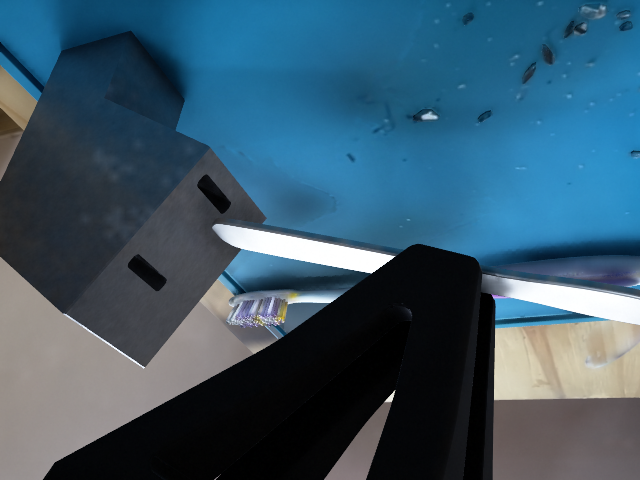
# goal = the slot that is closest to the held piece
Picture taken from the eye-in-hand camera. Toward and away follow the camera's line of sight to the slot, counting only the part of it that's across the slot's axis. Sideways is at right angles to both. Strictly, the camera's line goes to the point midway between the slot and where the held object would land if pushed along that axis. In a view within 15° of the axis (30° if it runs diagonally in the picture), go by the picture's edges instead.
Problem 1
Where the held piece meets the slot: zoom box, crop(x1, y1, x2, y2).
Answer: crop(140, 140, 350, 350)
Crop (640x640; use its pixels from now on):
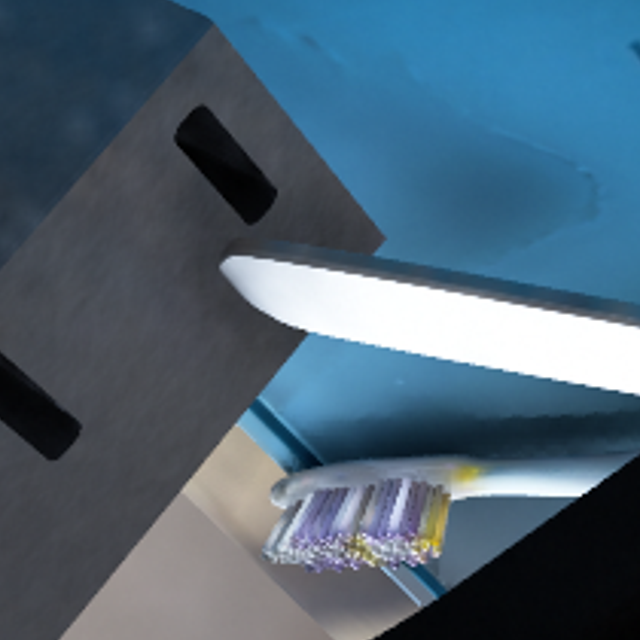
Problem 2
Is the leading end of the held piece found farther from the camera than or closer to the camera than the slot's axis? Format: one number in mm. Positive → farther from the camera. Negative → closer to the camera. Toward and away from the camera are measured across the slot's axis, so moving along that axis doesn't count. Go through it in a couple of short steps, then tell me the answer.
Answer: Leading end at x=232, y=275, slot at x=227, y=166
Gap along the axis ≈ 3.5 mm
Pushed straight in, it lands at x=206, y=260
Its miss has a component of 28.3 px farther from the camera
Scale that way ≈ 9.07 px/mm
Offset = 28.3 / 9.07 = 3.1 mm
Final answer: 3.1
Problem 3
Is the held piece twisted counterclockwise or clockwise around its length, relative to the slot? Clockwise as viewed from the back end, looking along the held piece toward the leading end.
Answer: clockwise
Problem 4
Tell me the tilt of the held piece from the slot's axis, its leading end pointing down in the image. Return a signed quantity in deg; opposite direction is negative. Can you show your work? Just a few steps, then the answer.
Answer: Leading end at x=232, y=275
30 mm back along its center line: x=521, y=328
If it were straight, that would be at x=483, y=421
The difference has a component of 99.4 px up in the image
At about 13.77 px/mm, that's 99.4 / 13.77 = 7.2 mm
Its back end leans asin(7.2 / 30) = 14° that way, so its leading end points down in the image
Final answer: 14
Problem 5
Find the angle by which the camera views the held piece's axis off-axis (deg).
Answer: 45
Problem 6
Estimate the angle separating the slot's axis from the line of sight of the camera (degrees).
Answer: 42
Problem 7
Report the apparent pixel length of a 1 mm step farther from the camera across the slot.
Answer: 9.2
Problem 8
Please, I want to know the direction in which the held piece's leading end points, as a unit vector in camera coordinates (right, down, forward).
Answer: [-0.79, -0.14, 0.59]
